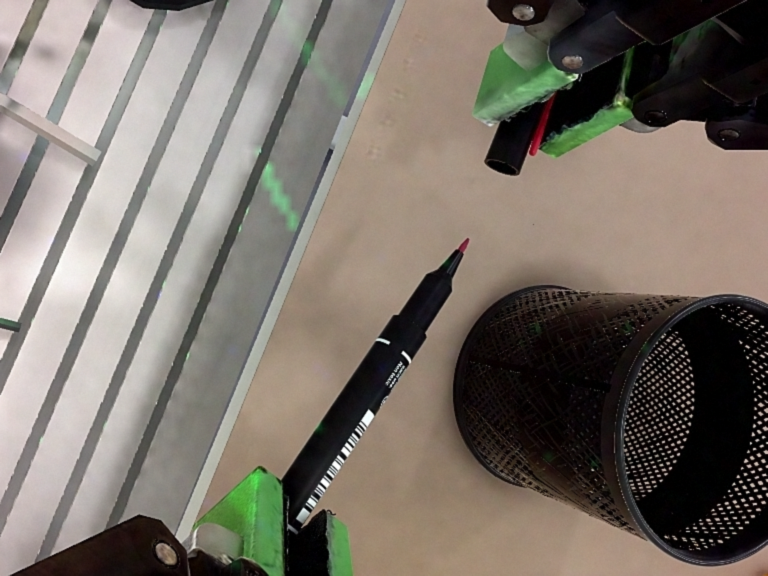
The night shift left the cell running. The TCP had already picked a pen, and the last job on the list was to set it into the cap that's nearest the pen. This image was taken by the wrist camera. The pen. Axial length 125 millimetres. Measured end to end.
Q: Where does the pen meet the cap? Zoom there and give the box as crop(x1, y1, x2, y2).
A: crop(370, 90, 630, 350)
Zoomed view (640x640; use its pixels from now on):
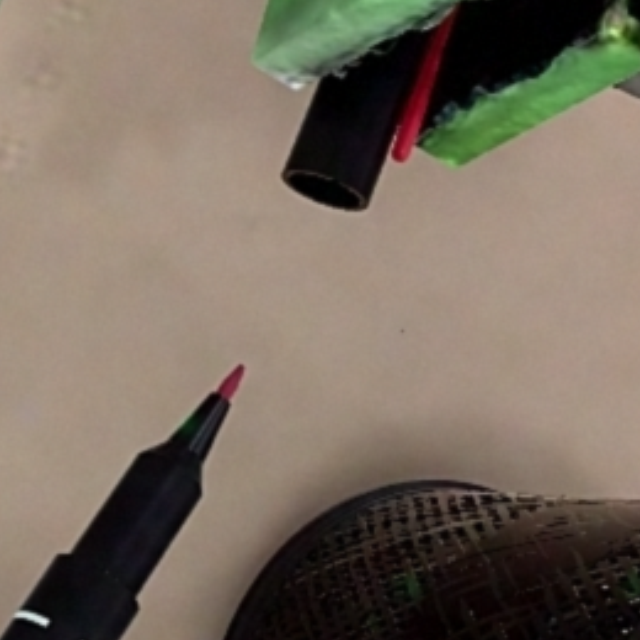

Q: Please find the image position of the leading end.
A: (243, 365)

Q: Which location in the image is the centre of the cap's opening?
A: (324, 190)

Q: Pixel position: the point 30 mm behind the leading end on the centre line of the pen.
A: (102, 576)

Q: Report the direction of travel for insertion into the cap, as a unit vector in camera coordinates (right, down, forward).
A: [0.37, -0.92, 0.12]

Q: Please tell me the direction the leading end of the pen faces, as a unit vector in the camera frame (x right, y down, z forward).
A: [0.54, -0.78, 0.32]

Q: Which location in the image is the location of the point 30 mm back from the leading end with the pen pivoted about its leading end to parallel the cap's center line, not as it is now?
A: (146, 613)

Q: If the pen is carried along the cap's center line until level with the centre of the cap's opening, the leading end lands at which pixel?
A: (319, 172)

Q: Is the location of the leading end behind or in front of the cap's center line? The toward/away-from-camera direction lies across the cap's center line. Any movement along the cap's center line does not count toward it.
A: In front

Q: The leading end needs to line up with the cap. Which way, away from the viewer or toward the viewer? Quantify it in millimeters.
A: Away, 6 mm

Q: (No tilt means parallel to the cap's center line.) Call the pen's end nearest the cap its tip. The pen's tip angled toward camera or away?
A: away

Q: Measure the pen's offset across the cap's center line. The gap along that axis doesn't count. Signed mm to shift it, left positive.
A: -1 mm

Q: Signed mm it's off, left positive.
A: 1 mm

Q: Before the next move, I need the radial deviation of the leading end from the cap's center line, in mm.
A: 6 mm
